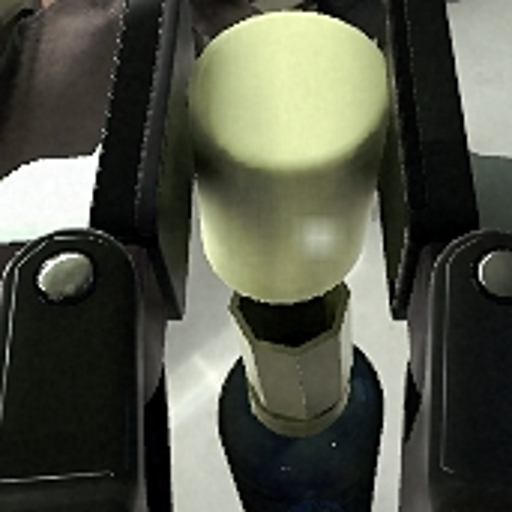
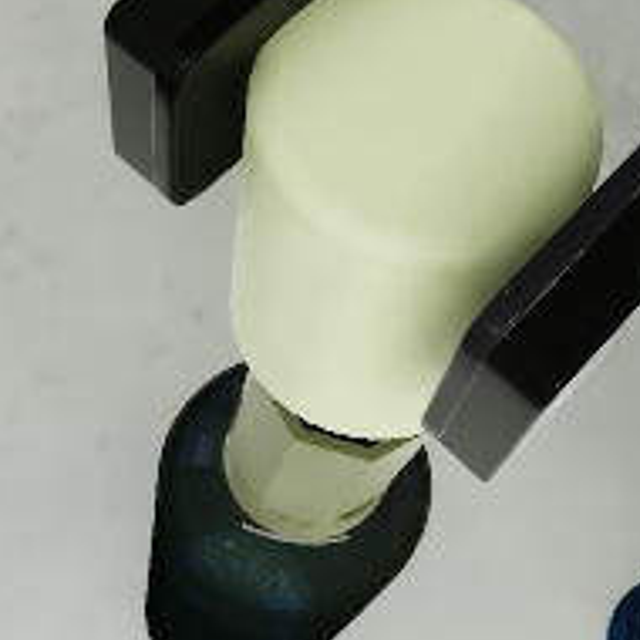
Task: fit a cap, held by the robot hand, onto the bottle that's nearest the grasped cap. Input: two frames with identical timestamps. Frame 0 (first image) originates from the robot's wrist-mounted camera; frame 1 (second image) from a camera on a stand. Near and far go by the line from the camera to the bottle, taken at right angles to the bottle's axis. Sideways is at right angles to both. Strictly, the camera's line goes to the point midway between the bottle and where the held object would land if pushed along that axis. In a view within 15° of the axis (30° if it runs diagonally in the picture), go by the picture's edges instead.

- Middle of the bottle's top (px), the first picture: (290, 300)
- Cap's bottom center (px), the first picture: (284, 232)
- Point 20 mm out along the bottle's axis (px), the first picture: (281, 239)
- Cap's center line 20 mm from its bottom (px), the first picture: (284, 157)
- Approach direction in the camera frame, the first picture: [0.05, 0.55, 0.83]
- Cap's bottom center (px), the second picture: (370, 314)
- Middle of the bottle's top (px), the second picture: (356, 361)
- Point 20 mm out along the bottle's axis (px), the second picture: (396, 289)
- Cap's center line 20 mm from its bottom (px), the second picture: (410, 206)
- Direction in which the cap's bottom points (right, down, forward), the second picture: [0.05, 0.33, 0.94]
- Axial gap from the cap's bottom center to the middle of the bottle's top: 17.8 mm
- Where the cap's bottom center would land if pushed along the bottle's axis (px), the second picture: (336, 375)
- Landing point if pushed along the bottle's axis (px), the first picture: (292, 286)
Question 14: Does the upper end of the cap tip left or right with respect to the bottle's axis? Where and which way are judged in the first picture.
Right
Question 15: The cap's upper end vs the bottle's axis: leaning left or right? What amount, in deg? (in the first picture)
Right, 3.9°
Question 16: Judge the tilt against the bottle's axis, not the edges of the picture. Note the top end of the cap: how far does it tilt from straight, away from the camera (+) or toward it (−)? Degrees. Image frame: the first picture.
-2.5°
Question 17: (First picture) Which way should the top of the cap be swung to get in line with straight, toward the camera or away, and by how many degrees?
Away from the camera, 2.5°
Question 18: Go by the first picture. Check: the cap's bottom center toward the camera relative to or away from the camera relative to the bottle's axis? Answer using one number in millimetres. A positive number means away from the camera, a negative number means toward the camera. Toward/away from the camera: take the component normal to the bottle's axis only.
2.5
